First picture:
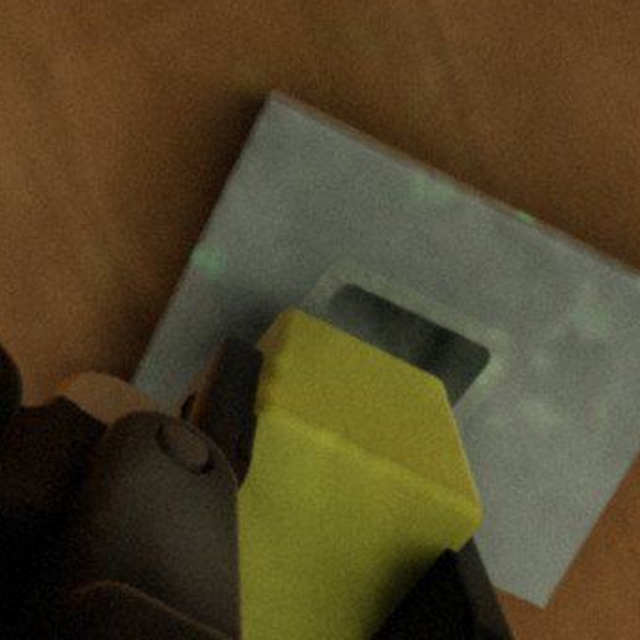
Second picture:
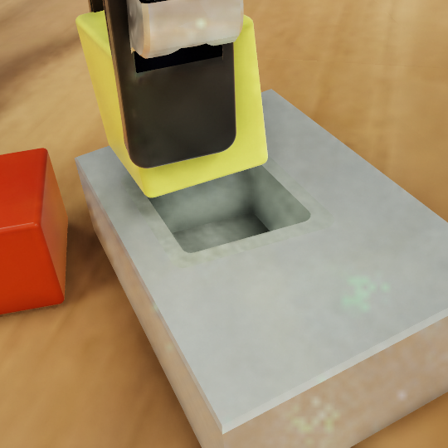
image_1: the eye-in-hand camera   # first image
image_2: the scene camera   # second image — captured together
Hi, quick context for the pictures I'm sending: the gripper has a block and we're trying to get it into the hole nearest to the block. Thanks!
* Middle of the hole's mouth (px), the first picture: (368, 383)
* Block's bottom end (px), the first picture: (313, 408)
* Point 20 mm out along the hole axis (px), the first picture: (380, 442)
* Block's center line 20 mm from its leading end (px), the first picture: (307, 479)
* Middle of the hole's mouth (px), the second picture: (219, 197)
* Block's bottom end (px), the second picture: (183, 153)
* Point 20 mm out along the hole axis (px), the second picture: (211, 127)
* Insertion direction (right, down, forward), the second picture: [0.13, 0.83, 0.55]
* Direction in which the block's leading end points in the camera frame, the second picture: [0.17, 0.84, 0.51]
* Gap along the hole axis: 9 mm
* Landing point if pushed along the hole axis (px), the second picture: (188, 184)
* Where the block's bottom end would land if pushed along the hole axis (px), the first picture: (313, 383)
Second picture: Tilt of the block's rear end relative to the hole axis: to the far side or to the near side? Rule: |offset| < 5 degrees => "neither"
neither
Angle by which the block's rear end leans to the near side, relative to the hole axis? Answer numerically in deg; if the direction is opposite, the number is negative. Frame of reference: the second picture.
-2
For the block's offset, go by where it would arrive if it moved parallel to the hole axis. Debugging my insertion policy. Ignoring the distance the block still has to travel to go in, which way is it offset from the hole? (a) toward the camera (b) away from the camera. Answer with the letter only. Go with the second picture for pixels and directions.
b
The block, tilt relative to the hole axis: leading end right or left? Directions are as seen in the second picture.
Right
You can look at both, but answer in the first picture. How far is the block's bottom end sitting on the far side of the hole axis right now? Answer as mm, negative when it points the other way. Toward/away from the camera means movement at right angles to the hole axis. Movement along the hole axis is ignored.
-1
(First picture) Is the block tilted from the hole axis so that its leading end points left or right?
Right
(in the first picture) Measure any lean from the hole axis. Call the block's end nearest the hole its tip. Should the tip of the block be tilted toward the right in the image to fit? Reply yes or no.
no
